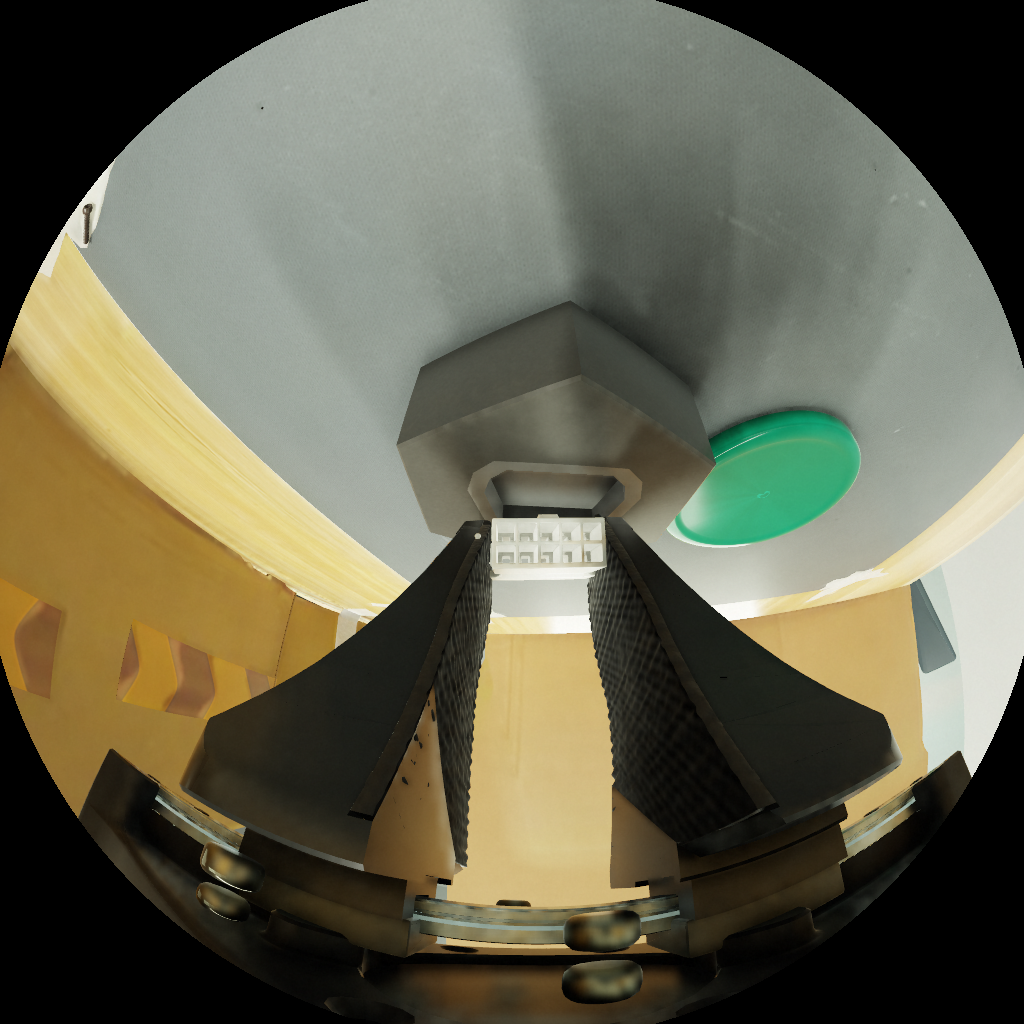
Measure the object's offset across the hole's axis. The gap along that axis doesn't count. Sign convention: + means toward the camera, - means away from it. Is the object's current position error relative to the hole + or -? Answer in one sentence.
The error is +.

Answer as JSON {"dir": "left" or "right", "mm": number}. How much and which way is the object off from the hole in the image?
{"dir": "left", "mm": 3}

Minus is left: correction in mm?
3 mm

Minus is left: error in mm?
-3 mm

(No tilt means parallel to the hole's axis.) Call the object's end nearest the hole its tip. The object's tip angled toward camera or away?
toward
